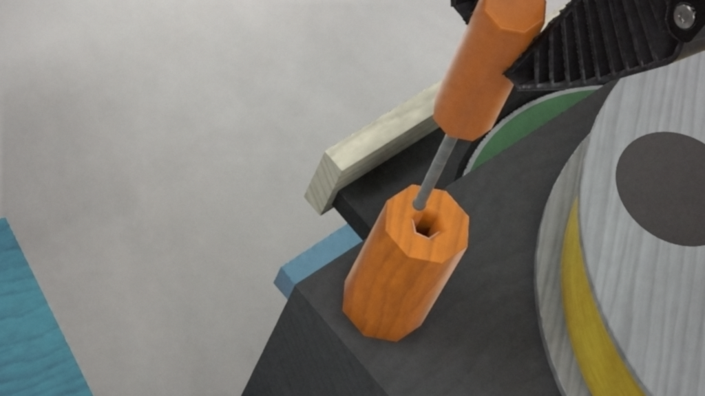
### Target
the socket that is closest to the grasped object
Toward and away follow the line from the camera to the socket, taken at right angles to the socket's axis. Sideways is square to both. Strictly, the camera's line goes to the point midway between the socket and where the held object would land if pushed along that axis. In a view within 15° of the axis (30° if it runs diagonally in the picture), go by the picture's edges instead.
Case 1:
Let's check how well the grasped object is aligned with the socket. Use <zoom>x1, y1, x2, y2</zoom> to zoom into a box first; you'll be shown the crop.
<zoom>320, 140, 500, 320</zoom>
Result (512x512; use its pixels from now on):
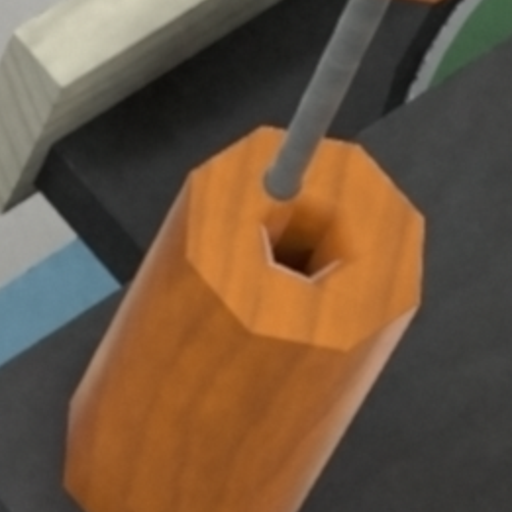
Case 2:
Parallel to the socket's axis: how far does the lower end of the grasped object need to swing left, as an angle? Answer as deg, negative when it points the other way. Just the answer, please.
1
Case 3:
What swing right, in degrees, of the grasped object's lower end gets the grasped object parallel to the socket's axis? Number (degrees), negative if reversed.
-1
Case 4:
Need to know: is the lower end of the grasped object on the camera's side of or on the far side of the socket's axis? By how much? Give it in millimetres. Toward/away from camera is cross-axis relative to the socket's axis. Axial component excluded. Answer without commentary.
Camera's side, 7 mm
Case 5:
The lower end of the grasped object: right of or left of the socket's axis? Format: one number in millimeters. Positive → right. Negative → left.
-4
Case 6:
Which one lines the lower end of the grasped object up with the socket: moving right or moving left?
Right
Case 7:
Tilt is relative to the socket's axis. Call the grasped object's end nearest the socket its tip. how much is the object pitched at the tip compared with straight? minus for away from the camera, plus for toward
-5°
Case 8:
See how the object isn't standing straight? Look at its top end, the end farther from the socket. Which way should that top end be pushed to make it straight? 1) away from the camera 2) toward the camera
1
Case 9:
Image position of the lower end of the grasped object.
(278, 190)
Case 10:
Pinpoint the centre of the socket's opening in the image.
(305, 237)
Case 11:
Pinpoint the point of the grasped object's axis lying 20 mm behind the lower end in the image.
(328, 85)
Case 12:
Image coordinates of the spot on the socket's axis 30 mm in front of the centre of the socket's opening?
(400, 66)
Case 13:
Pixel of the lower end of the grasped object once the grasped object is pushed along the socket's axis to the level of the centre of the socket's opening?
(233, 272)
